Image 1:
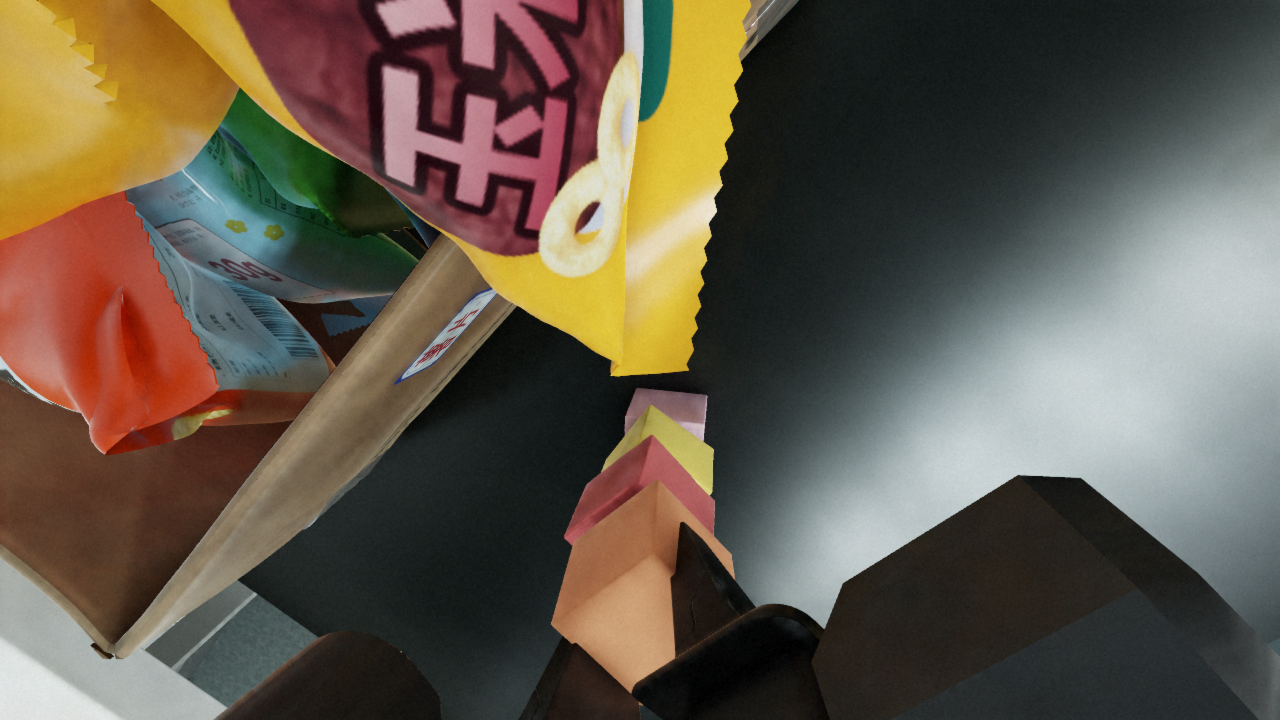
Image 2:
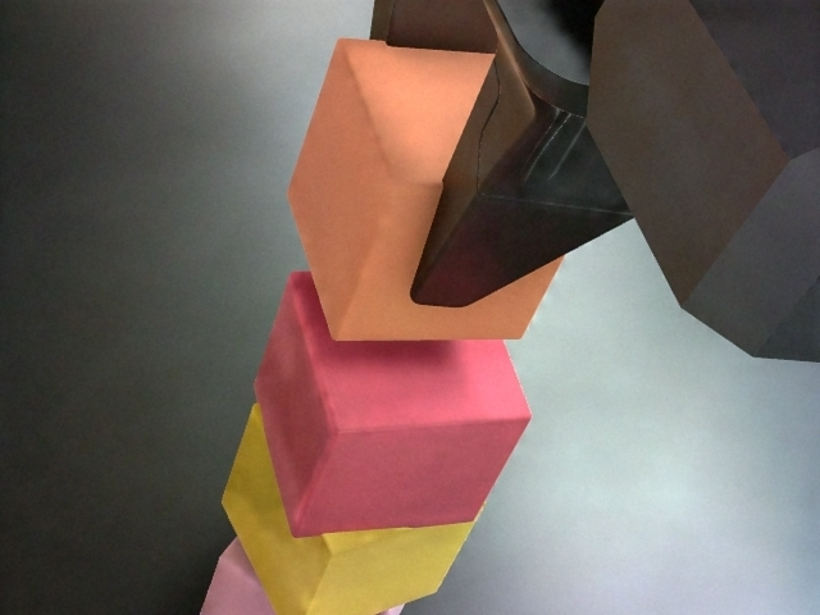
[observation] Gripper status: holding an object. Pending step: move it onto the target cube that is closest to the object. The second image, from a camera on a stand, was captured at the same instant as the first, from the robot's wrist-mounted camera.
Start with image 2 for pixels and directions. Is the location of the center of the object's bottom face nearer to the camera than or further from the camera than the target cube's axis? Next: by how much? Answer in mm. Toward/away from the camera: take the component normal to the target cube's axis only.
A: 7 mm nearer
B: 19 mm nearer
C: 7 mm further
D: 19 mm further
C
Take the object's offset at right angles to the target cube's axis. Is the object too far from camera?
Yes
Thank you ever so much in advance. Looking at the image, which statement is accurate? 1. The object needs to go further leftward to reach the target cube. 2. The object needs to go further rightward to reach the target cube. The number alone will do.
2
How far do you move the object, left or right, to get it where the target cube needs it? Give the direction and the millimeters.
6 mm right
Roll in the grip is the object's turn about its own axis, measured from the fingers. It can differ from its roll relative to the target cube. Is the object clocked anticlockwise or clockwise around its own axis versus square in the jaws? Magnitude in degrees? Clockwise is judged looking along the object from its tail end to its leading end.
0 degrees
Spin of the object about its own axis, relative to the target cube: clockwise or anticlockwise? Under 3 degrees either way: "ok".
ok
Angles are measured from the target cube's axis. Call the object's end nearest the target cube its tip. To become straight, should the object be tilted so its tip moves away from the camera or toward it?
It should be tilted so its tip moves away from the camera.
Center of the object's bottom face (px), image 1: (652, 547)
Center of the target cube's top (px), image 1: (636, 548)
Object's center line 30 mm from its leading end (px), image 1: (647, 619)
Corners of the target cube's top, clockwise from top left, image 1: (561, 537), (638, 480), (714, 559), (635, 610)
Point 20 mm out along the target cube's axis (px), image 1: (626, 590)
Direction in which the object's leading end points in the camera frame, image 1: [0.06, -0.32, 0.95]
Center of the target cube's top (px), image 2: (410, 342)
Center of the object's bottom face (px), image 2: (401, 266)
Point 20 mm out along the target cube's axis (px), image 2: (442, 267)
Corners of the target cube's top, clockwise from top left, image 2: (287, 268), (477, 263), (536, 417), (334, 432)
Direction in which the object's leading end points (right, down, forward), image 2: [-0.30, 0.68, 0.67]
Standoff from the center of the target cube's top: 9 mm
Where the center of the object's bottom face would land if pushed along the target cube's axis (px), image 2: (388, 299)
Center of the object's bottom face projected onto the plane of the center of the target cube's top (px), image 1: (655, 530)
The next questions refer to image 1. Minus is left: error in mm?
5 mm
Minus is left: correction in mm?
-5 mm
